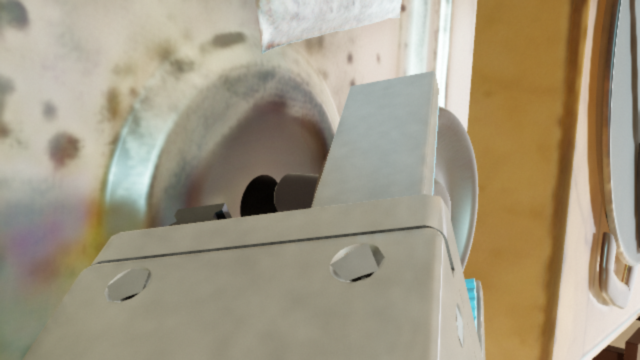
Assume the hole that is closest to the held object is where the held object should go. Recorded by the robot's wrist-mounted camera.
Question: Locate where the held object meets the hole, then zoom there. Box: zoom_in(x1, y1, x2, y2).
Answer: zoom_in(200, 90, 350, 240)
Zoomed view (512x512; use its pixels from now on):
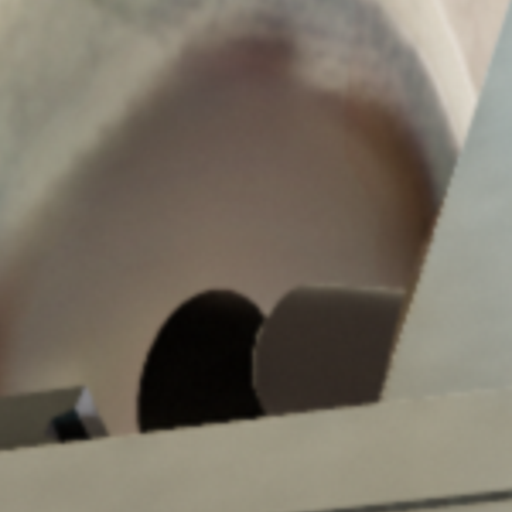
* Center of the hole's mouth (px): (211, 394)
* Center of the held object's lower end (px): (298, 357)
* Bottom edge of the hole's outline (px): (193, 500)
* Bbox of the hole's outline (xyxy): [136, 288, 281, 498]
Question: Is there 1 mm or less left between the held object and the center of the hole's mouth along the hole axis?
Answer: No
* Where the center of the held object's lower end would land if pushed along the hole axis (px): (206, 343)
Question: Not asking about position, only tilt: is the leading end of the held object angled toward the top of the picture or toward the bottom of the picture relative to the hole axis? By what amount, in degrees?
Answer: Up, 1°
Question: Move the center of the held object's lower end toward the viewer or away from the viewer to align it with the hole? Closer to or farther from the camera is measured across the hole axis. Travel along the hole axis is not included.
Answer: Away
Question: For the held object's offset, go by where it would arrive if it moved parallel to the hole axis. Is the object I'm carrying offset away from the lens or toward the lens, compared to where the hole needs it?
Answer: It's offset toward the lens.
